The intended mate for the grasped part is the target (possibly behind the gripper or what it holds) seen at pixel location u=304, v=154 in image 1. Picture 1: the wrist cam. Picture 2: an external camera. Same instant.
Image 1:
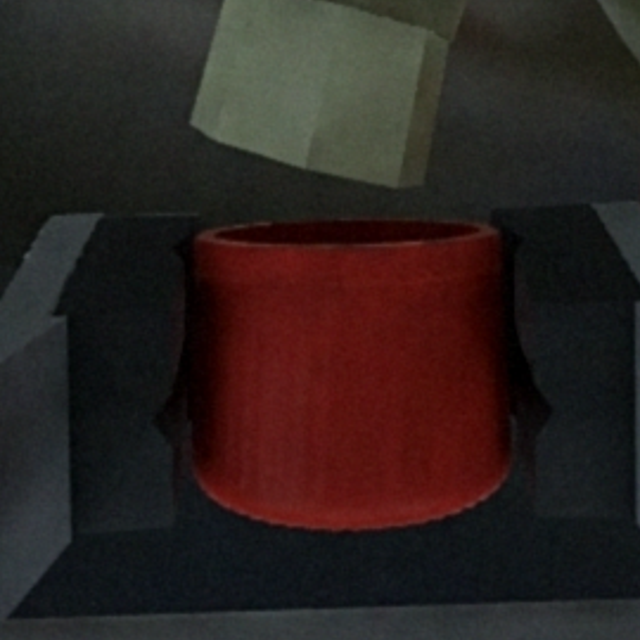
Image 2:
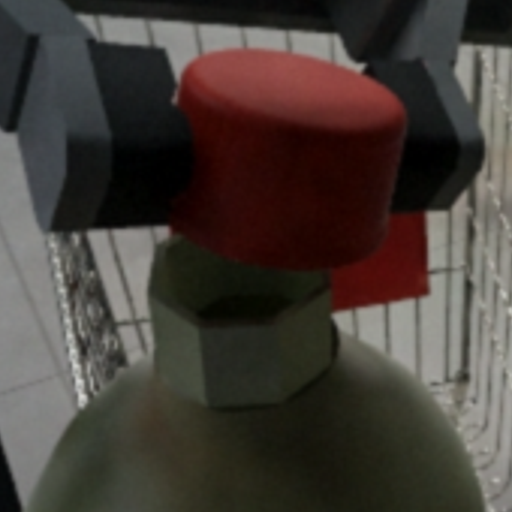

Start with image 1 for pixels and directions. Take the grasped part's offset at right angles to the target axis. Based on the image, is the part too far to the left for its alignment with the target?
No

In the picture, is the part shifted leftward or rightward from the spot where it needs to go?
It's shifted rightward.

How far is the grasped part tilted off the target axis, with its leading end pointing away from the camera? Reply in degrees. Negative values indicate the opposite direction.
4.5

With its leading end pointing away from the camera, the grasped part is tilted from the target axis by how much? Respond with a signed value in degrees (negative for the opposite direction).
4.5

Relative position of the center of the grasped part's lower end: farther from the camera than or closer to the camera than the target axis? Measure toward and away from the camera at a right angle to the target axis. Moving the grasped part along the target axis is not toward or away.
Closer

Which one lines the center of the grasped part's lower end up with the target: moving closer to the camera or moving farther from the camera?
Farther

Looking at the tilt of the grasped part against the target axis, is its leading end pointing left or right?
Left

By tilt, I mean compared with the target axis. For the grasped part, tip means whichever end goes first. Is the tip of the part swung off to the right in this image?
No.

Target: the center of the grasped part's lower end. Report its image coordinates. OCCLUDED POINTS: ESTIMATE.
(346, 230)

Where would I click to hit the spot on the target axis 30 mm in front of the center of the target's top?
(224, 496)

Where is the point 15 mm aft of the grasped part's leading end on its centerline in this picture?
(351, 415)

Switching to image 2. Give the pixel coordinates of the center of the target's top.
(241, 266)

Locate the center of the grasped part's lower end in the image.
(275, 213)

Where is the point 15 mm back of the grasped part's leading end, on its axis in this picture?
(295, 113)

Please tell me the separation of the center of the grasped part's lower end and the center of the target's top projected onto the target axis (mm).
6 mm

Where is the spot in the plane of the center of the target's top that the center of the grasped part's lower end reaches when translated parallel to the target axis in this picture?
(276, 244)

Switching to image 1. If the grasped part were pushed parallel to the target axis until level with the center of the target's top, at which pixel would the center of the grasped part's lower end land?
(359, 171)

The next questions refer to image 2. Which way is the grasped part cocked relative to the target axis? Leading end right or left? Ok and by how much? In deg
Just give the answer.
Left, 12.3°

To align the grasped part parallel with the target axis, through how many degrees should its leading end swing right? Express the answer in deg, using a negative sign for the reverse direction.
12.3
